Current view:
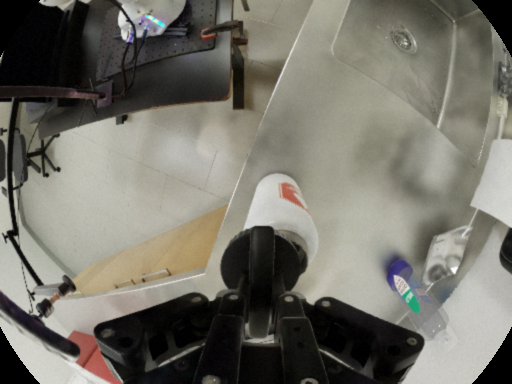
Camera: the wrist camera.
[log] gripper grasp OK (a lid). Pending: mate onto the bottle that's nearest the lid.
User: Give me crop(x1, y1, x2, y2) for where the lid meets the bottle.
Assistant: crop(200, 170, 380, 350)
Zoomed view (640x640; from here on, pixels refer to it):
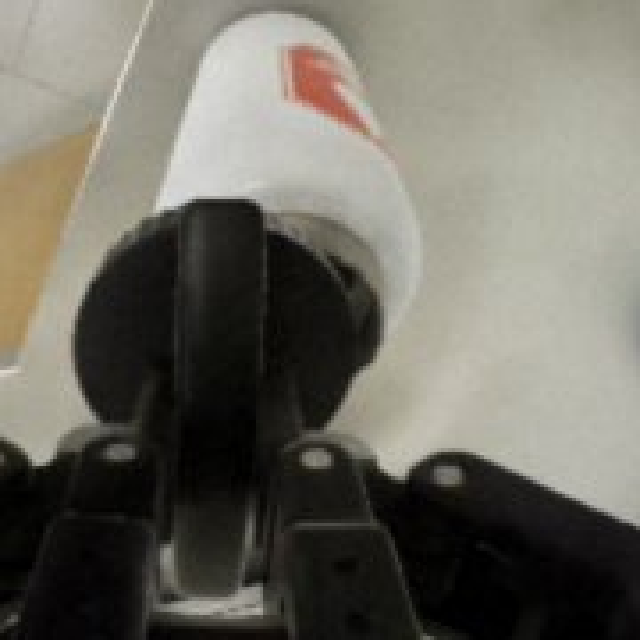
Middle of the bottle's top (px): (286, 332)
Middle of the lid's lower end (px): (214, 326)
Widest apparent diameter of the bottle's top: 204 px
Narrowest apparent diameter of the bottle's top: 158 px
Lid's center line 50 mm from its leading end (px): (216, 418)
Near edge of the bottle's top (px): (291, 244)
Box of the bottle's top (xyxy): [185, 245, 388, 405]
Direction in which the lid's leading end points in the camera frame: [0.01, -0.03, 1.00]
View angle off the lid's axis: 22 degrees
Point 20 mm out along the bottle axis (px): (287, 378)
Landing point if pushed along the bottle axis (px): (217, 304)
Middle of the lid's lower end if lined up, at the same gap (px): (286, 354)
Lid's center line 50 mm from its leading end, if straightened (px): (197, 465)

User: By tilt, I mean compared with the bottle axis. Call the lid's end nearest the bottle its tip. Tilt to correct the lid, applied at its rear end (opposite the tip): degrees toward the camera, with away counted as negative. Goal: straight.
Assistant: -15°

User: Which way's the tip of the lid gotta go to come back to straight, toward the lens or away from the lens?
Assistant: Toward

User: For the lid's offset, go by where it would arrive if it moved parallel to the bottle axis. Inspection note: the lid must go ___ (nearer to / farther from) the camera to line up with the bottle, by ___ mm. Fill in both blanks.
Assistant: Farther from, 8.9 mm

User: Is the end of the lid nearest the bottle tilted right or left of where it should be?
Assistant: left

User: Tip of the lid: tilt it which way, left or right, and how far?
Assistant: 4° to the right
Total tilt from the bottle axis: 15 degrees
